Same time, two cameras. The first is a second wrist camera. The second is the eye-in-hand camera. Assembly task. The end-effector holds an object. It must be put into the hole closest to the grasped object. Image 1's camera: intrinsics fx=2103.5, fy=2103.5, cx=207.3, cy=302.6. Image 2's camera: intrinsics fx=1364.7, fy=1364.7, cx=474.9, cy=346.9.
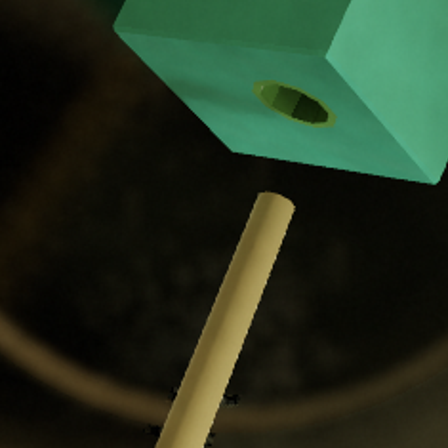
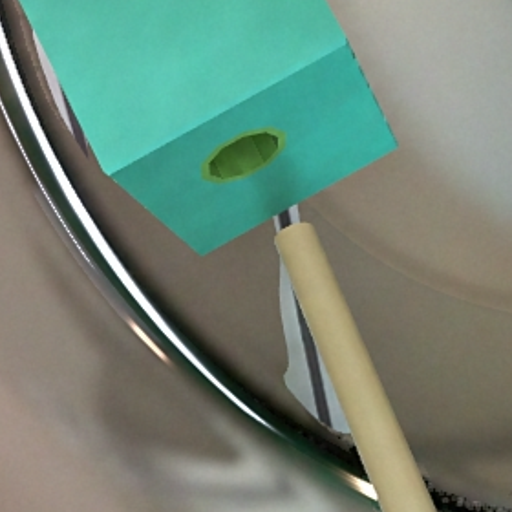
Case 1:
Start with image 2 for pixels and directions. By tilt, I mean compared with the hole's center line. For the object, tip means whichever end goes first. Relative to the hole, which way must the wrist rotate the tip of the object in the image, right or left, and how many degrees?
Left, 5 degrees
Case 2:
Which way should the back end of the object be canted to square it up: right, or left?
It should be canted right.
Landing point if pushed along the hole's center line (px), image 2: (245, 142)
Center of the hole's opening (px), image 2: (243, 155)
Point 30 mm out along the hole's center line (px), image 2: (370, 396)
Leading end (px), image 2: (294, 234)
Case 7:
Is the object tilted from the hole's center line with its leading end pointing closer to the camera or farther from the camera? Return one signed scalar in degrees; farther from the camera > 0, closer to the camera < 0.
+6
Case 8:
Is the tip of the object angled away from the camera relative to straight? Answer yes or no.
yes
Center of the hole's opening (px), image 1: (294, 104)
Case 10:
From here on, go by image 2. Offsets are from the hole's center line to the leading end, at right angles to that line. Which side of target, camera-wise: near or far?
Near.
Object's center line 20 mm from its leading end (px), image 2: (363, 402)
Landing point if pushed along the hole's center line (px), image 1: (317, 111)
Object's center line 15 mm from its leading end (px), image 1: (229, 320)
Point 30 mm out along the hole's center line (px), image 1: (184, 341)
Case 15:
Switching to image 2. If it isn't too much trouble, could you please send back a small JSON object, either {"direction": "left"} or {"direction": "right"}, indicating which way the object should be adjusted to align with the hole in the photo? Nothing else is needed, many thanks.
{"direction": "left"}
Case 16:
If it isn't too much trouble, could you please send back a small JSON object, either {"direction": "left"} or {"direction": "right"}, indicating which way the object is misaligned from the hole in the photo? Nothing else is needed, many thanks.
{"direction": "right"}
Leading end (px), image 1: (276, 202)
